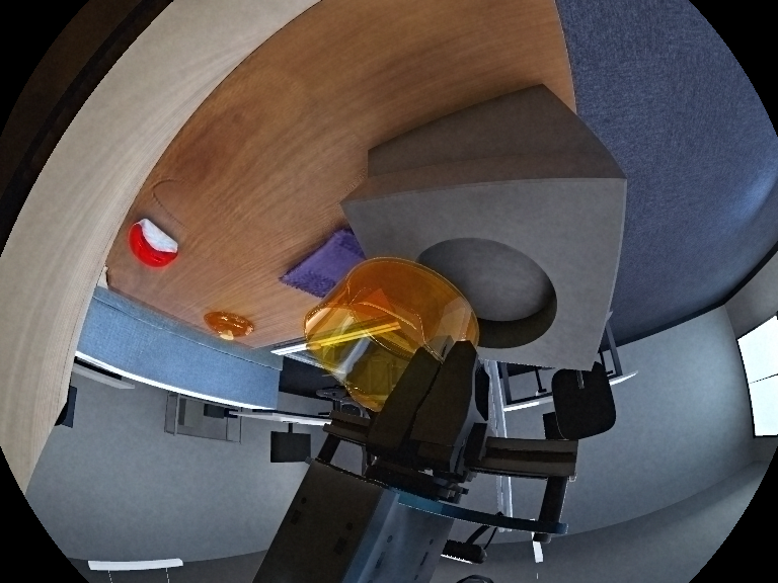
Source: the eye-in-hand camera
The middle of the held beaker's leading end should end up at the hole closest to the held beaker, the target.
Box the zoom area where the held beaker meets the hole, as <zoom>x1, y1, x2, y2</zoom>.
<zoom>210, 70, 670, 530</zoom>
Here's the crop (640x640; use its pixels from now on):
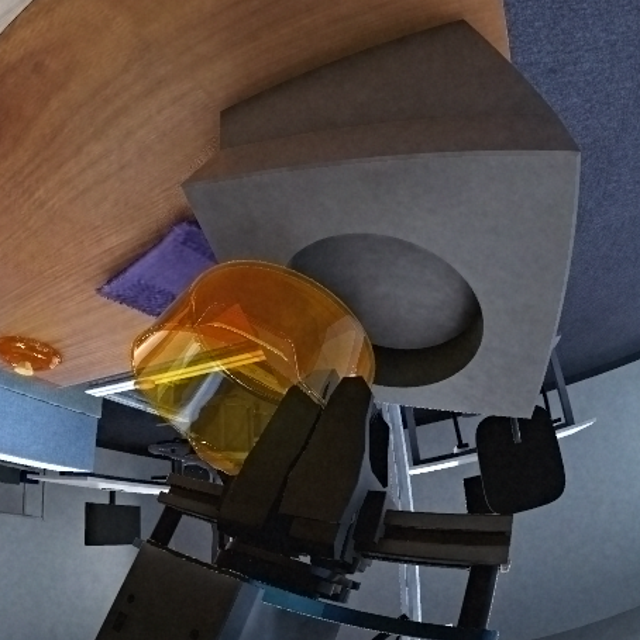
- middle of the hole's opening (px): [376, 323]
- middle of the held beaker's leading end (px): [276, 343]
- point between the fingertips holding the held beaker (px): [346, 389]
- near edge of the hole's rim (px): [417, 245]
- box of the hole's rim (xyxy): [277, 233, 483, 387]
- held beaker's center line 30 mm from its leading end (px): [241, 401]
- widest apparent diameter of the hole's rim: 211 px
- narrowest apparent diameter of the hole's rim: 146 px
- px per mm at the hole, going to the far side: 1.7
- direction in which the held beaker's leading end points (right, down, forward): [0.45, -0.62, 0.64]
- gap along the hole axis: 17 mm
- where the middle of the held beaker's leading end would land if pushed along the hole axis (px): [292, 313]

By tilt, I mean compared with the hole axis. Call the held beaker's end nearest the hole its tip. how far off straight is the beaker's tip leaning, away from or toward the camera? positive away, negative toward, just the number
+4°

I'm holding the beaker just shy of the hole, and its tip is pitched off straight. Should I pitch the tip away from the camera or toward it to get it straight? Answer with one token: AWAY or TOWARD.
TOWARD

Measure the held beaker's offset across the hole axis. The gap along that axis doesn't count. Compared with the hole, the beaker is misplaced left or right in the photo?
Left

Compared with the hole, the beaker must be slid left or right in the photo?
Right

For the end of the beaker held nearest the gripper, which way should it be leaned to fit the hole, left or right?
right

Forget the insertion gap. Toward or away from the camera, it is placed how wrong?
Too far away from the camera

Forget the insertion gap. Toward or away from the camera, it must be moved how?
Toward the camera
